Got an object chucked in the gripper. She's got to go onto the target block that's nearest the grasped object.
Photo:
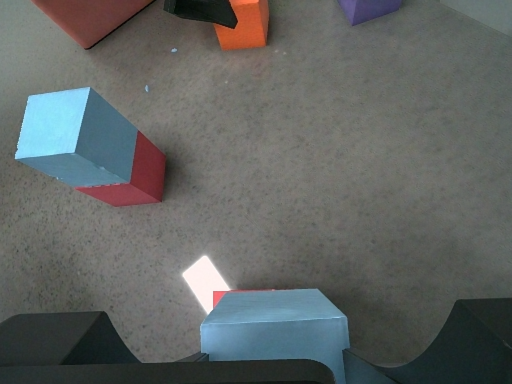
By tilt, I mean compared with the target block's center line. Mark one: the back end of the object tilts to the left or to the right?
right

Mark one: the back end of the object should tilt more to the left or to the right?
left

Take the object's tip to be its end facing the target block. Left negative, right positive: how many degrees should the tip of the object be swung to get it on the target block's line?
9°

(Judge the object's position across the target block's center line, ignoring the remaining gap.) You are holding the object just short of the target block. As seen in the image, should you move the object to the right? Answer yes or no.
No

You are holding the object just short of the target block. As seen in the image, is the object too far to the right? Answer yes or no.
Yes

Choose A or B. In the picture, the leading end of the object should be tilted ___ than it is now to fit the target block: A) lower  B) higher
A
